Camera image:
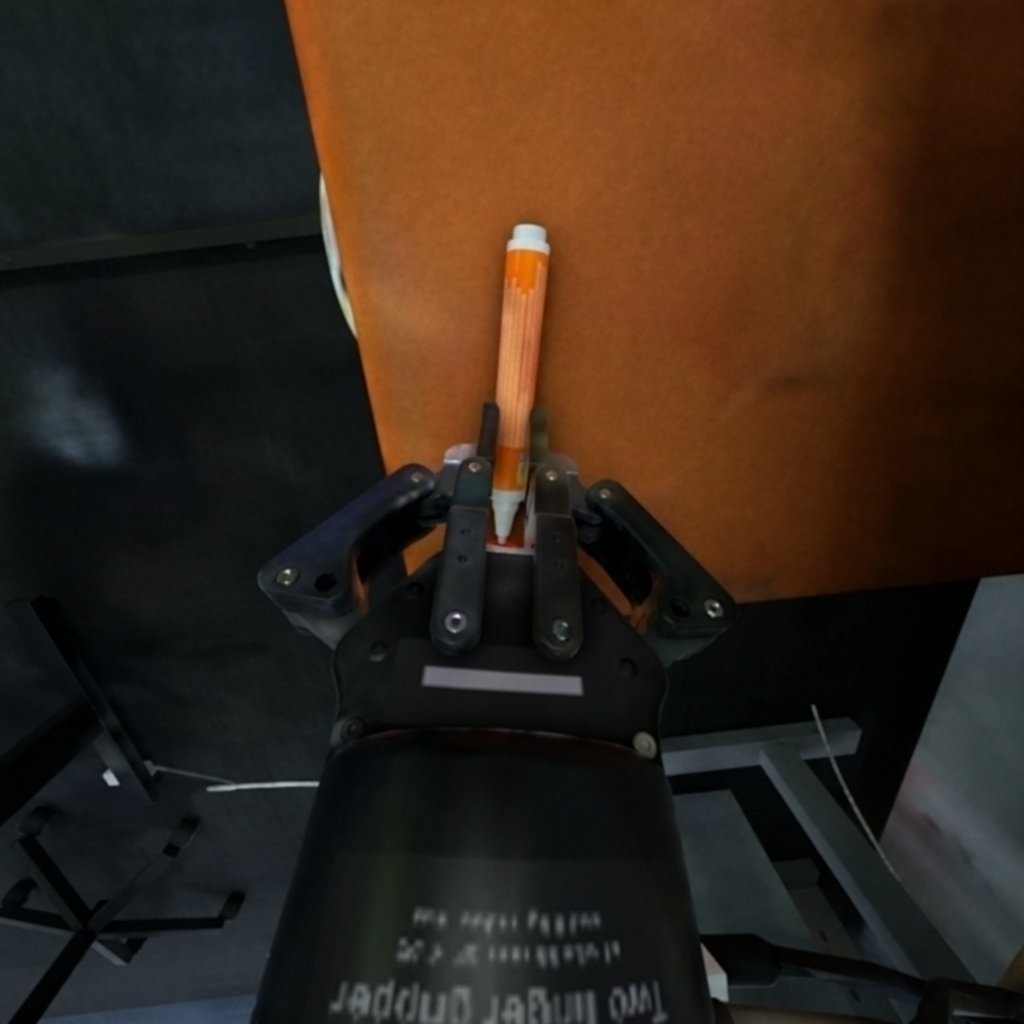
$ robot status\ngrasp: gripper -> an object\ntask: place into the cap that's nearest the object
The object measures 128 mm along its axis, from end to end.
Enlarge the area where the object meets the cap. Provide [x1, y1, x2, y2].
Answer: [440, 470, 540, 570]
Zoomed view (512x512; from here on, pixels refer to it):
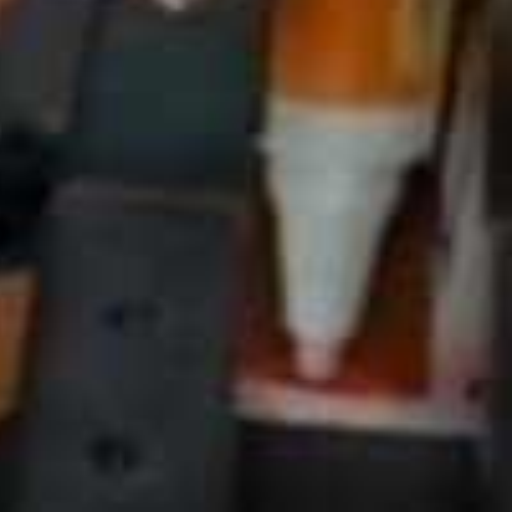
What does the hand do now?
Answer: It's lined up and straight, so guide it straight in.
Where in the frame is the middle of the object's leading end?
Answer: [316, 376]
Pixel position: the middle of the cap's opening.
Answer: [315, 393]
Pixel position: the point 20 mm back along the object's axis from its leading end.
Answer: [334, 178]
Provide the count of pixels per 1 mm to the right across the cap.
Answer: 10.6
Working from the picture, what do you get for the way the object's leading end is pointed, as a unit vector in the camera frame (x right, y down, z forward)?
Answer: [-0.09, 0.93, 0.35]
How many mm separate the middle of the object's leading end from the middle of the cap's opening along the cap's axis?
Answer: 1 mm
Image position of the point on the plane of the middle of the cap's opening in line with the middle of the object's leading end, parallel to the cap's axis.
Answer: [315, 386]
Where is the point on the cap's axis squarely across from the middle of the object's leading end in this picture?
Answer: [316, 383]
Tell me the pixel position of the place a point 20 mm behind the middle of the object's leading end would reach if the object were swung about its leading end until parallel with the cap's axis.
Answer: [336, 177]
